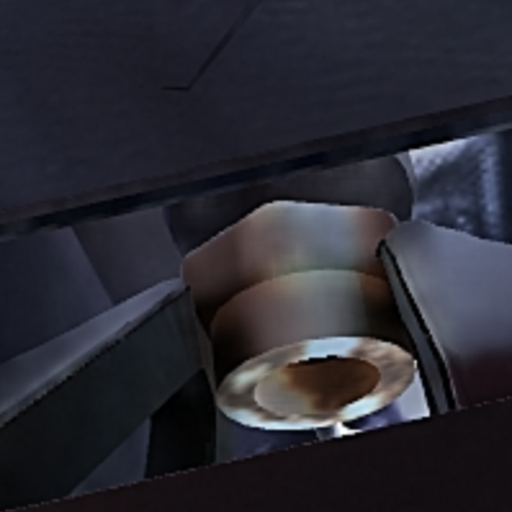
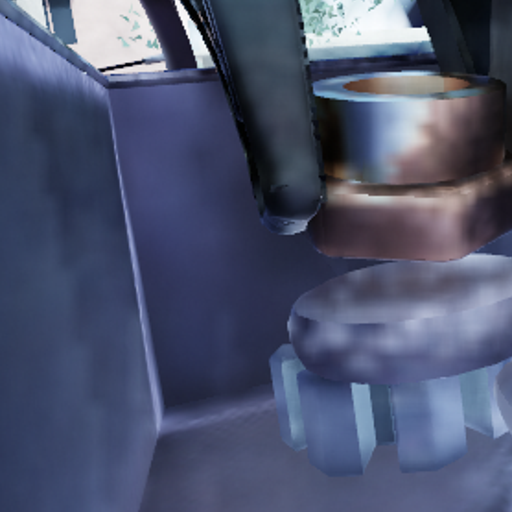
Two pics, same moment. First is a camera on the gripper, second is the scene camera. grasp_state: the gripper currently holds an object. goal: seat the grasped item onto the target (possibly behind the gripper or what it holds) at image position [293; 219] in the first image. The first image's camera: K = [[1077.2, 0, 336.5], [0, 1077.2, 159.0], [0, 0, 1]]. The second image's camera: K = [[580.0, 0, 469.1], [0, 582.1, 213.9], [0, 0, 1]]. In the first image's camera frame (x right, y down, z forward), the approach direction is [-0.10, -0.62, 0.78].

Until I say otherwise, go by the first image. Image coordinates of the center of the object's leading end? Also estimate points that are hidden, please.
(297, 261)
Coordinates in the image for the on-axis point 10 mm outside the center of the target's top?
(299, 276)
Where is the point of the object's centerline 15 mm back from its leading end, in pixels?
(316, 378)
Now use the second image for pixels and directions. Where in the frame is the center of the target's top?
(419, 276)
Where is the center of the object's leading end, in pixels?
(412, 219)
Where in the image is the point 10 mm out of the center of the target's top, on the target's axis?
(410, 195)
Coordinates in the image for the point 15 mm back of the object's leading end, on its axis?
(407, 93)
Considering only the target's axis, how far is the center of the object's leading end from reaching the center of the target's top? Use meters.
0.0071 m
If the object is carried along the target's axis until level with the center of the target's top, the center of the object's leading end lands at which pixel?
(419, 276)
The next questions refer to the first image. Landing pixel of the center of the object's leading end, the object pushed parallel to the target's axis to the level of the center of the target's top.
(292, 221)
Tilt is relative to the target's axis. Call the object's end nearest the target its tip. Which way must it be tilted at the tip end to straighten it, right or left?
right
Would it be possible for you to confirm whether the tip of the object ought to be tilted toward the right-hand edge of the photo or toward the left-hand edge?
It ought to be tilted toward the right-hand edge.
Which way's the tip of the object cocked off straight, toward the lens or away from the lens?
Toward
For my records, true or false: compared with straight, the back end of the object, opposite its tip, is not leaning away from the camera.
False
